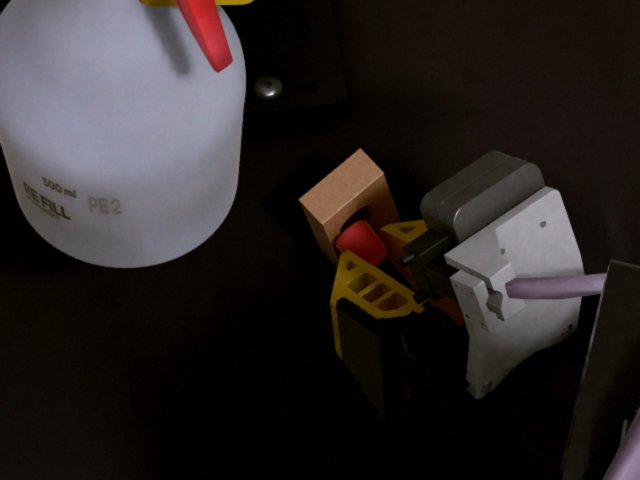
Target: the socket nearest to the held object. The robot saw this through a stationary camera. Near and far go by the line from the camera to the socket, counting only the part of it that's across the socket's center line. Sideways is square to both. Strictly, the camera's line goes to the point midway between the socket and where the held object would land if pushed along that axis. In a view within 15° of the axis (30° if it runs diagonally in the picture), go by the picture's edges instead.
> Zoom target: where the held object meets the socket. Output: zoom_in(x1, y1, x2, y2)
zoom_in(310, 170, 420, 280)
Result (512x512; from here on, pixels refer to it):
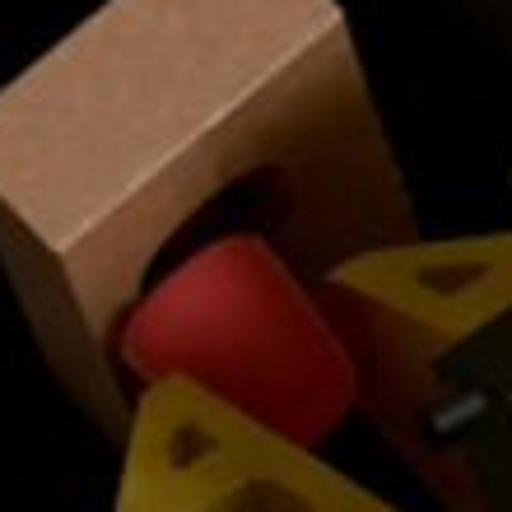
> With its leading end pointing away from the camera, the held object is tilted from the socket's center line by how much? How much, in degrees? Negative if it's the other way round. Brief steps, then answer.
Leading end at (189, 294)
10 mm back along its center line: (258, 374)
If it were straight, that would be at (260, 370)
The difference has a component of 2.2 px further from the camera
At about 4.18 px/mm, that's 2.2 / 4.18 = 0.5 mm
Its tail end leans asin(0.5 / 10) = 3° that way, so its leading end points nearer to the camera
=> -3
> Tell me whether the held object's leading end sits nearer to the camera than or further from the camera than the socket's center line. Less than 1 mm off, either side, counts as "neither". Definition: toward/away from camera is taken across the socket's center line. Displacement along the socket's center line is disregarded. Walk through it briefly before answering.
Leading end at (189, 294), socket at (218, 242)
Gap along the axis ≈ 3.4 mm
Pushed straight in, it lands at (164, 268)
Its miss has a component of 17.4 px nearer to the camera
Scale that way ≈ 4.28 px/mm
Offset = 17.4 / 4.28 = 4.1 mm
=> nearer
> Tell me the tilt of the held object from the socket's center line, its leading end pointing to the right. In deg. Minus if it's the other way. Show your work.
Leading end at (189, 294)
10 mm back along its center line: (258, 374)
If it were straight, that would be at (260, 370)
The difference has a component of 3.8 px to the left
At about 11.24 px/mm, that's 3.8 / 11.24 = 0.3 mm
Its tail end leans asin(0.3 / 10) = 2° that way, so its leading end points to the right
=> 2
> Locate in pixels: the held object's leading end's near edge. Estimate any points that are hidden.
(167, 272)
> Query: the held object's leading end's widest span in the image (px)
179
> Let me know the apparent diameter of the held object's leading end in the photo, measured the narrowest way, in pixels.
59
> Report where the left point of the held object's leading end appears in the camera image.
(120, 354)
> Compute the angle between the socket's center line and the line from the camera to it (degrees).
68
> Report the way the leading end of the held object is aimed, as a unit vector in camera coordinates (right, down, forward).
[-0.62, -0.71, 0.34]
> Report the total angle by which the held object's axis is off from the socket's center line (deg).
4
